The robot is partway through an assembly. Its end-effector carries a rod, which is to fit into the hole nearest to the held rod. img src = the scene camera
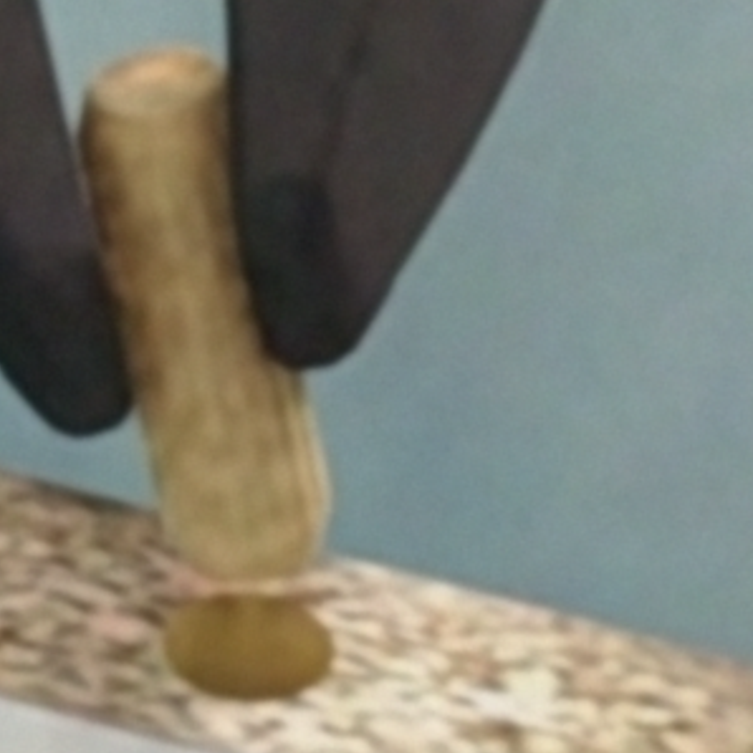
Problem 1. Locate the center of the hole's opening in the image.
[248, 648]
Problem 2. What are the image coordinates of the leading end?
[255, 553]
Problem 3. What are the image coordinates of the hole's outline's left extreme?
[160, 640]
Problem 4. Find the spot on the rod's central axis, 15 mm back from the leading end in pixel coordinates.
[193, 270]
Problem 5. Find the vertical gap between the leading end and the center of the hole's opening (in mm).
4.2
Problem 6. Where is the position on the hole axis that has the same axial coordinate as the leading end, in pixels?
[255, 579]
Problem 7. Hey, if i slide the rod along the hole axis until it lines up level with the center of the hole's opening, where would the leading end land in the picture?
[249, 622]
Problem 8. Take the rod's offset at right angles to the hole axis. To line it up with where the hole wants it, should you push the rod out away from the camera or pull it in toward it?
Pull in
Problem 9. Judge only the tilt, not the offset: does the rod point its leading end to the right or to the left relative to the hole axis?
right
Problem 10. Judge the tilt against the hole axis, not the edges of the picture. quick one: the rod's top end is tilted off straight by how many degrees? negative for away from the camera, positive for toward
-9°
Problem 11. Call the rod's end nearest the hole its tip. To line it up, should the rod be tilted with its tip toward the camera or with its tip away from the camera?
Tilt it 9° with its tip away from the camera.
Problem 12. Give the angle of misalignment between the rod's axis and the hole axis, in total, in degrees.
18
